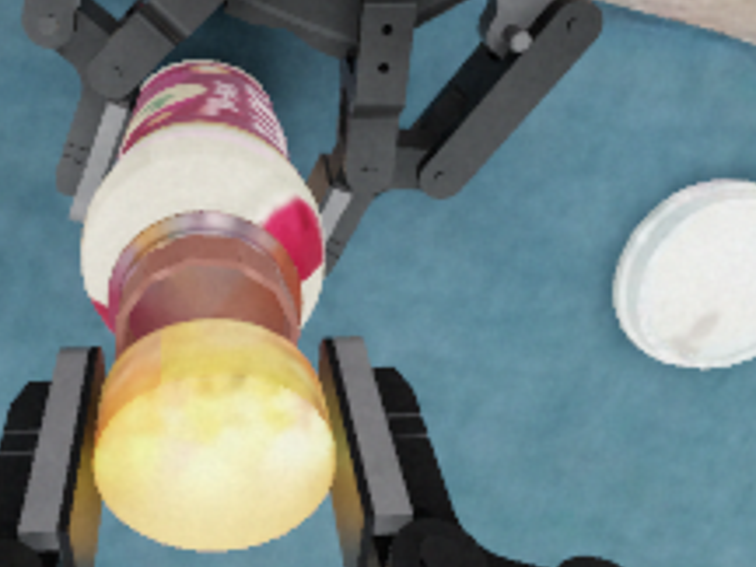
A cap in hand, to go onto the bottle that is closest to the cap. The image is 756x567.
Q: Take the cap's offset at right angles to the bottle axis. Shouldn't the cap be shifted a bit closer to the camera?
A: Yes

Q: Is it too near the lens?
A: No

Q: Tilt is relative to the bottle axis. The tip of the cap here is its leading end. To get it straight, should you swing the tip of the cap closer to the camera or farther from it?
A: farther

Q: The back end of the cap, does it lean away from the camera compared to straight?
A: Yes
